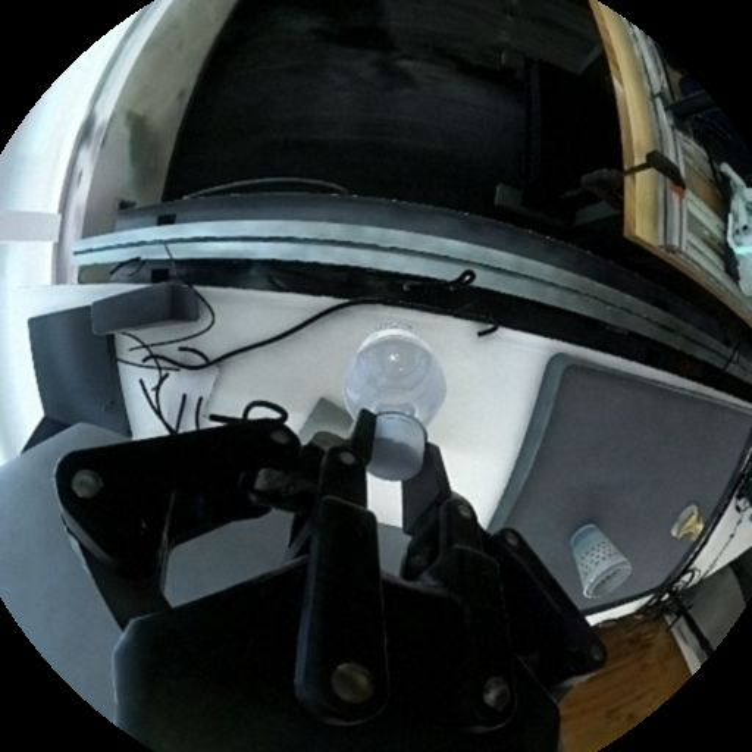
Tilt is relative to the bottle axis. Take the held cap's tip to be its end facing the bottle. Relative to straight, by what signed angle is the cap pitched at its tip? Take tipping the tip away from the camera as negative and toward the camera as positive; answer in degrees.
+16°
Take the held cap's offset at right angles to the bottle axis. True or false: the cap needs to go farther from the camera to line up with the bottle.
True
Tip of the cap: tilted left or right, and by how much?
Right by 9°
